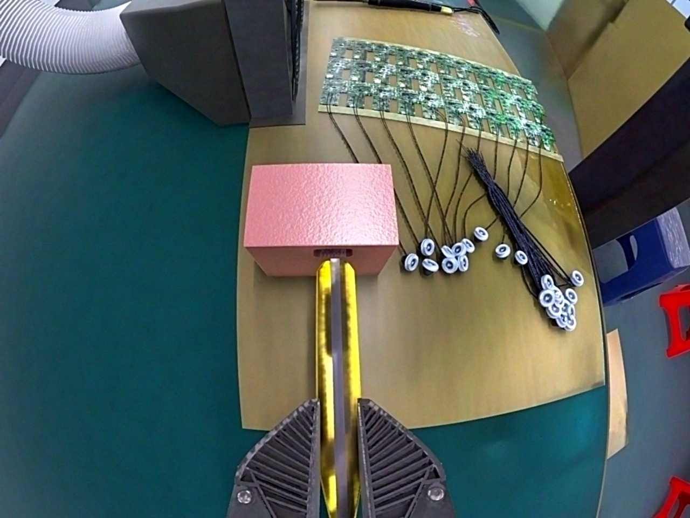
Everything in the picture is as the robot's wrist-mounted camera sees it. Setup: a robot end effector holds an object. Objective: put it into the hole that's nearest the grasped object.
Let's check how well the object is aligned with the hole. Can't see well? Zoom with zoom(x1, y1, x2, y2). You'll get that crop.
zoom(210, 220, 400, 410)
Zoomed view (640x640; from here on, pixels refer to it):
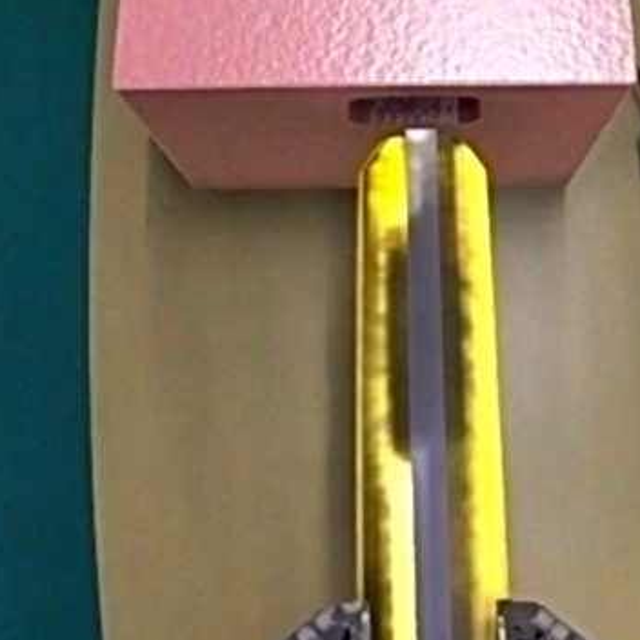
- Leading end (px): [421, 150]
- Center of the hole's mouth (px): [414, 110]
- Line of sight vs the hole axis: 72°
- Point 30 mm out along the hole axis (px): [418, 298]
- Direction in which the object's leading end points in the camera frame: [-0.03, -0.85, 0.53]
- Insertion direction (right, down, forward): [-0.03, -0.96, 0.29]
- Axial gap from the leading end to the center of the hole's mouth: 8.0 mm
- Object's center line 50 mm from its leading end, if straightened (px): [429, 483]
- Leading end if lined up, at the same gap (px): [415, 159]
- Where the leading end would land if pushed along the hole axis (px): [420, 100]
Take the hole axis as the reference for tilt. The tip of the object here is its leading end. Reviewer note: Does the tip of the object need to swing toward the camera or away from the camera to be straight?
The tip needs to swing 15° toward the camera.
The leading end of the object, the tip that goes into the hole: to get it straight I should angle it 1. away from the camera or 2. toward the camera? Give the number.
2
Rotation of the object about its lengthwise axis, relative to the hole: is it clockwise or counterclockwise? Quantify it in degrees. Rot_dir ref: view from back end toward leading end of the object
Counterclockwise, 2°
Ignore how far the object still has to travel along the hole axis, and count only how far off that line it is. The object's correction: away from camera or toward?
Away from the camera.
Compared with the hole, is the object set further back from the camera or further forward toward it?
Further forward
